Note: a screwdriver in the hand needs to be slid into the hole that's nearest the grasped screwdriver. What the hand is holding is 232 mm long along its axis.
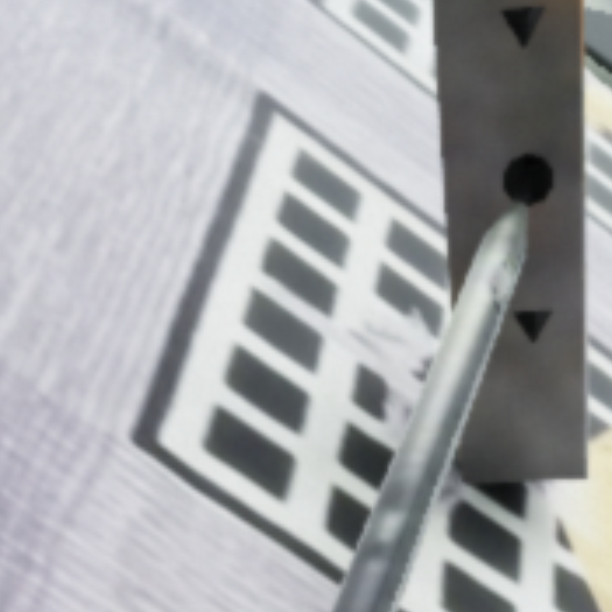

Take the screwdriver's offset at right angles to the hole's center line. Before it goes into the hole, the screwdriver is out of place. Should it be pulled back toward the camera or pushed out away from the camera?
Pulled back
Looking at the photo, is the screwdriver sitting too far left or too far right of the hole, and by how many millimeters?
Too far left, 1.0 mm
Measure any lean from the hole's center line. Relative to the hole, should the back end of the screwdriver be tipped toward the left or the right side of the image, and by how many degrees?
Toward the right side, 7 degrees
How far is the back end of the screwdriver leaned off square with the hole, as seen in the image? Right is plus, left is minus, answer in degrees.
-7°
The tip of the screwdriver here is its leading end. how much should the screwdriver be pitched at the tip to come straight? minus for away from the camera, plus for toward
+2°
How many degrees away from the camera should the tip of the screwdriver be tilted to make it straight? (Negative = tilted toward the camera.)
-2°
